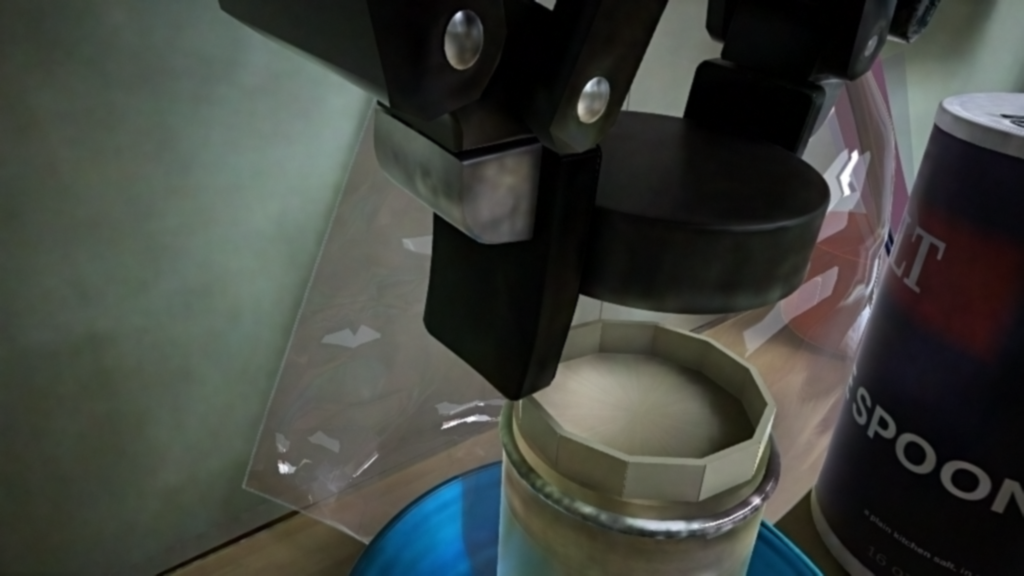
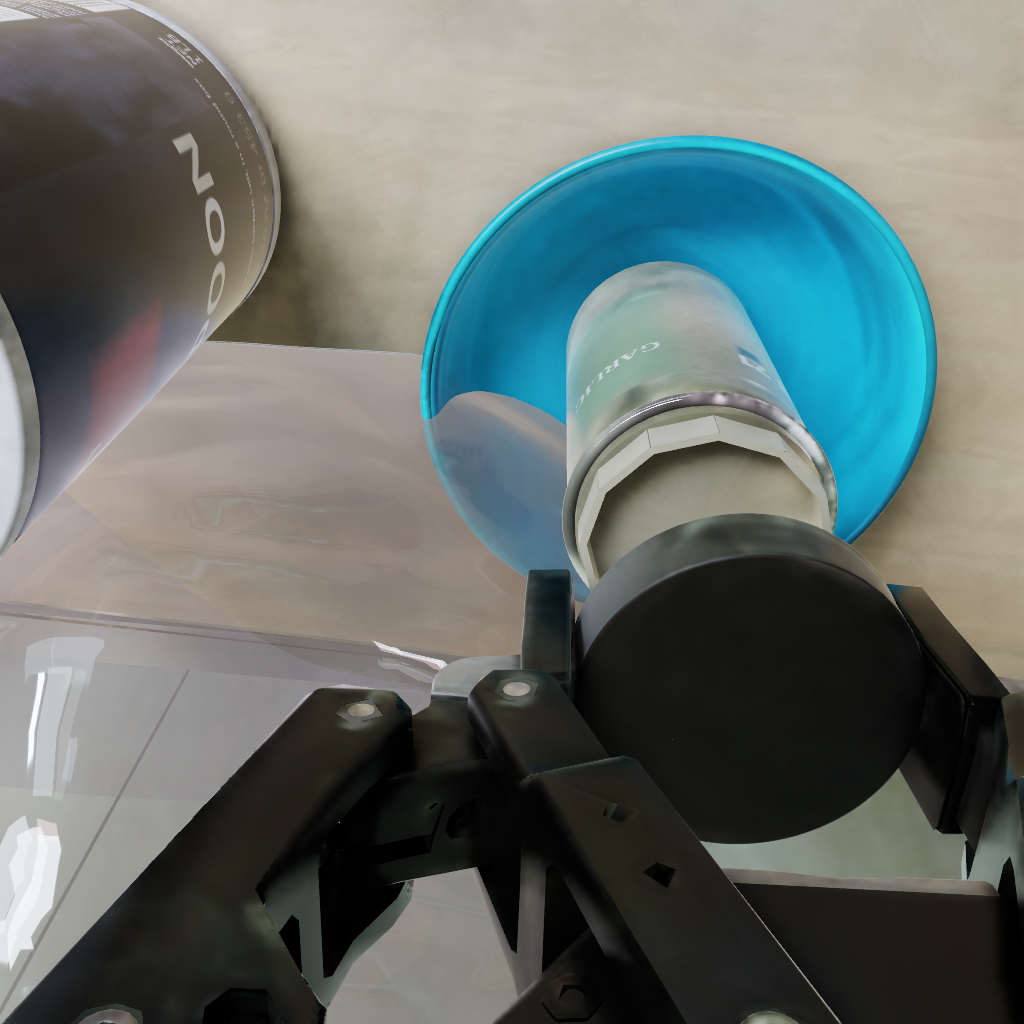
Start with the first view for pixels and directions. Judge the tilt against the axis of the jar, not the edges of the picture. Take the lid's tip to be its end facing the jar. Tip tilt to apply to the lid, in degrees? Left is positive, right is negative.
-3°
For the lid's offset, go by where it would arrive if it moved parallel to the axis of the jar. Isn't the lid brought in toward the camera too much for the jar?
No
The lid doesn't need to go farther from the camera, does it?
No, it doesn't.
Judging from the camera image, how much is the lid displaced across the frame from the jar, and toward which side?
4 mm toward the left
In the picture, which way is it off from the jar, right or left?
left
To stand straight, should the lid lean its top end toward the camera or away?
away
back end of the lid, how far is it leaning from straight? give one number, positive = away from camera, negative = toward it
-3°
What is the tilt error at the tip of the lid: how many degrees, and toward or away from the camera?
3° away from the camera
